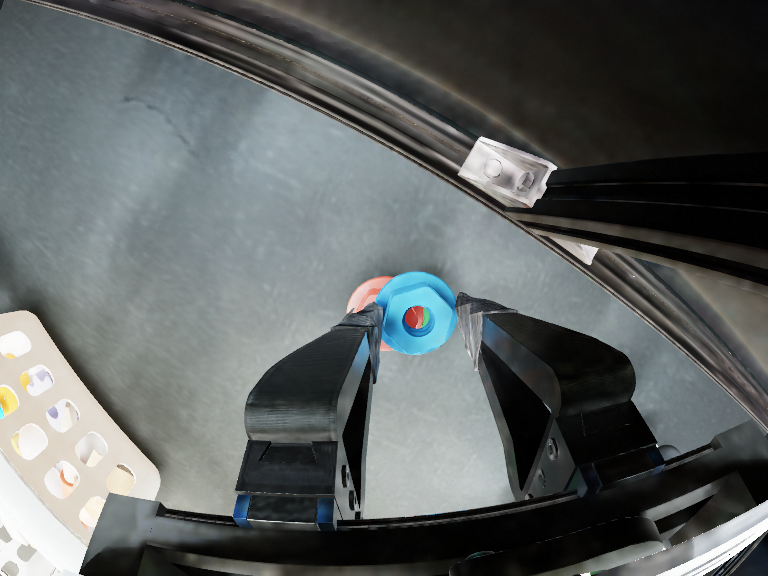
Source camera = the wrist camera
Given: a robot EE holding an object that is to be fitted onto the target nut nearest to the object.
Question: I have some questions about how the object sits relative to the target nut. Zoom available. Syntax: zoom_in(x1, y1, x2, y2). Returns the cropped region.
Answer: zoom_in(280, 200, 510, 430)
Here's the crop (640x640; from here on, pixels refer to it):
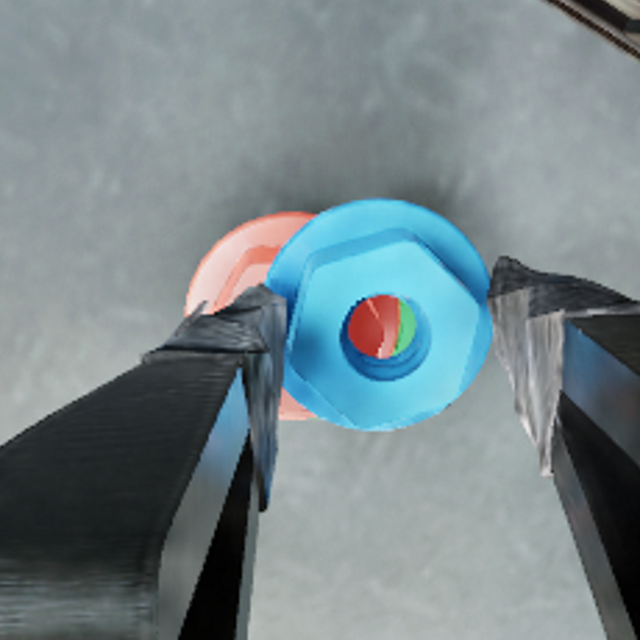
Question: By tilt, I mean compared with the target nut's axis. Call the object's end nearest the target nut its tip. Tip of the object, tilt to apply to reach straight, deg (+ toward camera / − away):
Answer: 4°
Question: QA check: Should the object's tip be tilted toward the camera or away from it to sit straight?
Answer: The tip should be tilted 4° toward the camera.
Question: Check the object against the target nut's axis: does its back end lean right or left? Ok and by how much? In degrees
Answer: 1° left
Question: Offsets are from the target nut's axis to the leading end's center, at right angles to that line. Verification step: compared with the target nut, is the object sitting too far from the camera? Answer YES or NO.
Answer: NO
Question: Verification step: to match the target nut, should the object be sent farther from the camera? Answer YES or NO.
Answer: YES
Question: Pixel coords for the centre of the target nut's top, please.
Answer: (296, 340)
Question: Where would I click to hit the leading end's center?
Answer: (377, 315)
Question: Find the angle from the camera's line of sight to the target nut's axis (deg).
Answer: 18
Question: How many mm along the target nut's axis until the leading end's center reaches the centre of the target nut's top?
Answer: 4.1 mm
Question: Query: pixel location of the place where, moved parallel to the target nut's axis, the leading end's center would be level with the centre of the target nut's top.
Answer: (374, 307)
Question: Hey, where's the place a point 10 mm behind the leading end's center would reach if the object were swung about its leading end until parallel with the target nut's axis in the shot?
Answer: (385, 336)
